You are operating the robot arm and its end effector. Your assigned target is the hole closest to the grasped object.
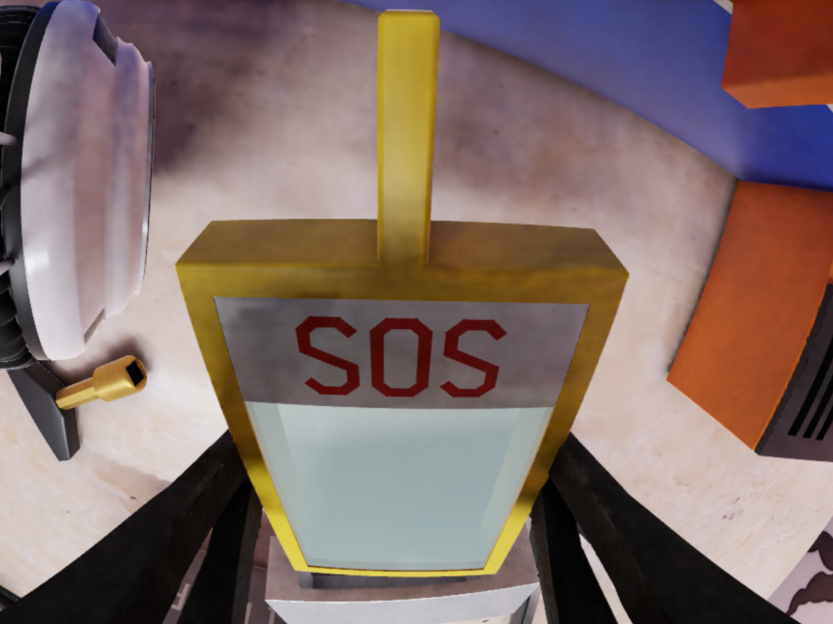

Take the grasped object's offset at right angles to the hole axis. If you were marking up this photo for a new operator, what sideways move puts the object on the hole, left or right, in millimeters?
Left, 2.7 mm
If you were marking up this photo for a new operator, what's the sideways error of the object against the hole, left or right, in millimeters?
Right, 2.7 mm
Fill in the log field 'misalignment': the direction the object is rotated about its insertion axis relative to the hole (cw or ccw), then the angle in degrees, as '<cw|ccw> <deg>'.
cw 4.4
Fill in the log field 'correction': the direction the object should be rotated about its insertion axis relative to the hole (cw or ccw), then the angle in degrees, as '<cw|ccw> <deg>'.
ccw 4.4
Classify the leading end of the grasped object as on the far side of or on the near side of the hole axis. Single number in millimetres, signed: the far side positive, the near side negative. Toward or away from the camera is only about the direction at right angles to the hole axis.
-4.2
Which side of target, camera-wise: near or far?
Near.
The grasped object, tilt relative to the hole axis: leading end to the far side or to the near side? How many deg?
0.6 degrees to the near side
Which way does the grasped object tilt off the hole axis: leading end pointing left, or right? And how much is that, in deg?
0.7 degrees left
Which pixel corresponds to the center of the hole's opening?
[388, 567]
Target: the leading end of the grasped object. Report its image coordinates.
[395, 556]
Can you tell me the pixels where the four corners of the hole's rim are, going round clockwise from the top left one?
[300, 549], [474, 541], [481, 579], [298, 588]
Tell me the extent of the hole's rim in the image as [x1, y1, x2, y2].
[298, 541, 481, 588]
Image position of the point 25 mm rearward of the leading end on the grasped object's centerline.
[396, 527]
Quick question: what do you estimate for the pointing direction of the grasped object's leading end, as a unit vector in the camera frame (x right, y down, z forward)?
[-0.02, 0.82, 0.57]
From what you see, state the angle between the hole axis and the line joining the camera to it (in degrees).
19.8
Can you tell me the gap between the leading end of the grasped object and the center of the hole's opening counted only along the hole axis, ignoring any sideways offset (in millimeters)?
23.3
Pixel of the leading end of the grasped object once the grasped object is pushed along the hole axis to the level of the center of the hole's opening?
[396, 577]
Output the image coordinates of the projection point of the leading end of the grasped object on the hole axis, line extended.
[387, 546]
